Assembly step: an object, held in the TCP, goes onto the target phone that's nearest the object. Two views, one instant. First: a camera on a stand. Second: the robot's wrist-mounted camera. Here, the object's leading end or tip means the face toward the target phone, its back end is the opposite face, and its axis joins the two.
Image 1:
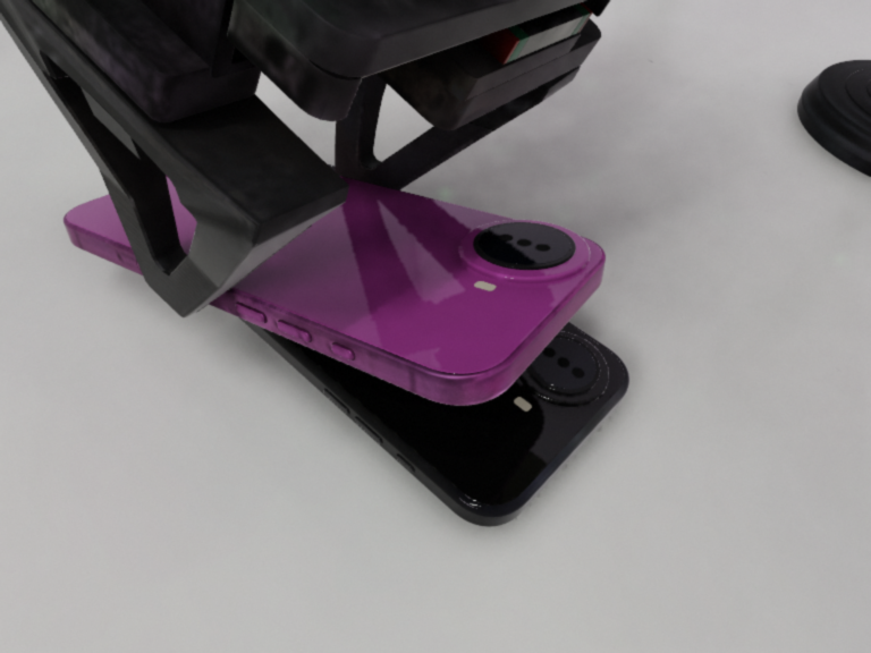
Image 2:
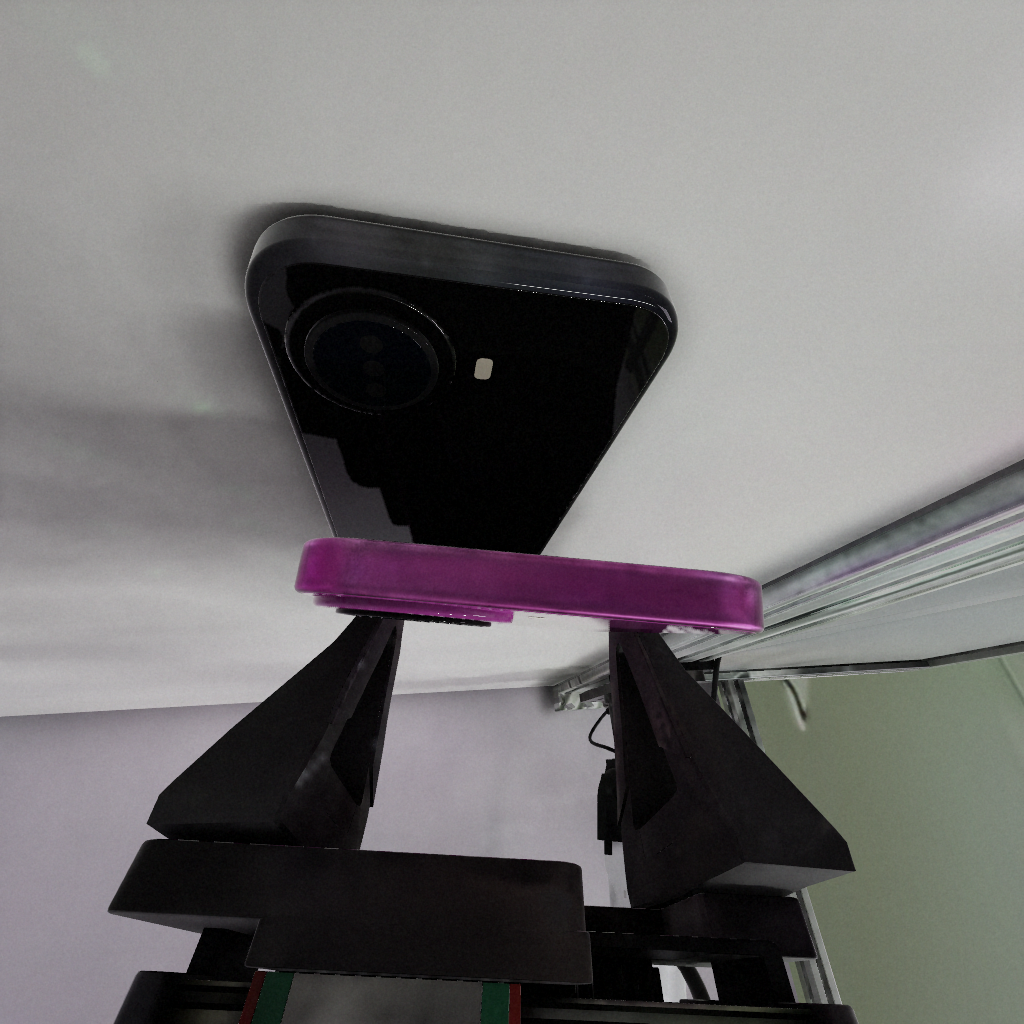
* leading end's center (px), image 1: (319, 254)
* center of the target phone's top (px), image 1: (388, 296)
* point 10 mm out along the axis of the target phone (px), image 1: (389, 273)
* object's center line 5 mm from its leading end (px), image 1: (317, 237)
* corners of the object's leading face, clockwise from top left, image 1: (54, 239), (238, 168), (616, 270), (479, 424)
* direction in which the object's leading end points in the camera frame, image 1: [0.01, 0.83, 0.56]
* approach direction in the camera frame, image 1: [-0.09, 0.66, 0.74]
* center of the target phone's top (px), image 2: (451, 511)
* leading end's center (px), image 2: (513, 594)
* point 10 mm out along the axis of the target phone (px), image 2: (452, 542)
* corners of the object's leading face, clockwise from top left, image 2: (273, 528), (799, 576), (582, 613), (427, 600)
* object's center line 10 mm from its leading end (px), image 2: (510, 629)
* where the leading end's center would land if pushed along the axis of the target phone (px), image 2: (507, 527)
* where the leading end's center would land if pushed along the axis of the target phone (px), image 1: (322, 307)
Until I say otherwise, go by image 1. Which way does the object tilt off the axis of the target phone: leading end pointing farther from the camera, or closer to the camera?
closer
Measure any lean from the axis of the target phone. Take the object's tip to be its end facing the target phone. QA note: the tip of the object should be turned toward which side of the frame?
Left
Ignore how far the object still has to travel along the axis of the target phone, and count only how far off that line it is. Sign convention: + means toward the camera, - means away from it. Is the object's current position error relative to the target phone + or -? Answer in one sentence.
The error is +.
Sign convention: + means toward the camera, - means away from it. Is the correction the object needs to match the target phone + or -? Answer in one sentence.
The correction is -.
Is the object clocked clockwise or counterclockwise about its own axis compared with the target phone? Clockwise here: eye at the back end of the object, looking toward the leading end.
counterclockwise
